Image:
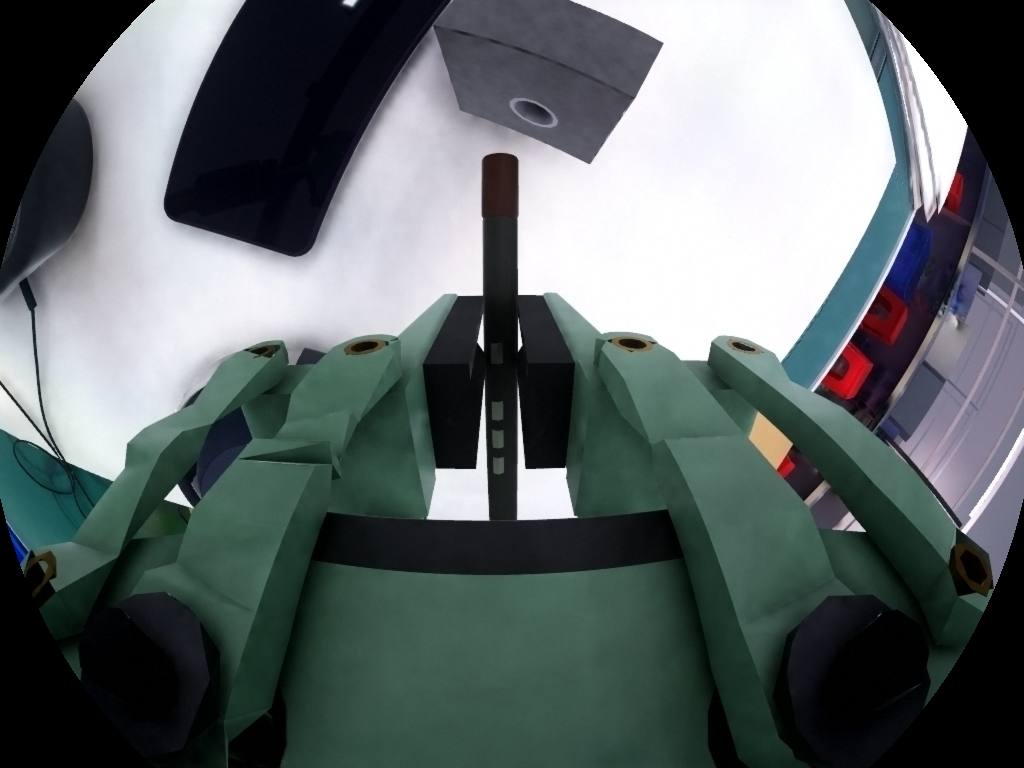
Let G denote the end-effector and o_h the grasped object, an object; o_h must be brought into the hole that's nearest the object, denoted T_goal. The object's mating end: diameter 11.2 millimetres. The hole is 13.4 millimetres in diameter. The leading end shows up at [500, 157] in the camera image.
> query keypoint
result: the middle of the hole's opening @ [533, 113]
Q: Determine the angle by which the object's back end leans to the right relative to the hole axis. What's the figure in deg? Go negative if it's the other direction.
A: +25.4
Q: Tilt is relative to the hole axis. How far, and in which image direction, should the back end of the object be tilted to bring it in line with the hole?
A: 25.4° to the left
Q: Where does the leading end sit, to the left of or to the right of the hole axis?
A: Left
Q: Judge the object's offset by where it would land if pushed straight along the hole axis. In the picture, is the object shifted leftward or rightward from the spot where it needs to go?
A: It's shifted leftward.
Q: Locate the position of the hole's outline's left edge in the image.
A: [514, 103]
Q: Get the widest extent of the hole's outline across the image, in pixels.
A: 42 px
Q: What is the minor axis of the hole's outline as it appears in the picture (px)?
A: 17 px
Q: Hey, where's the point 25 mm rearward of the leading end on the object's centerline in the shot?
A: [500, 235]
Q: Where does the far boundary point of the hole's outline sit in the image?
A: [529, 120]
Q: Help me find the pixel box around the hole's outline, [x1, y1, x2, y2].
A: [514, 100, 553, 124]
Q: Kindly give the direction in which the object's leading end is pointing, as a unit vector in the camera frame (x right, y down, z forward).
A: [0.00, -0.96, -0.28]
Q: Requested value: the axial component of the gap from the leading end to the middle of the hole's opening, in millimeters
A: 19.0 mm
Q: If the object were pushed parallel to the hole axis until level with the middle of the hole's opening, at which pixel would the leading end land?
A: [527, 110]
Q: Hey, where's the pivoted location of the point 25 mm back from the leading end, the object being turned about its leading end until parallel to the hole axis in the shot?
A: [463, 228]
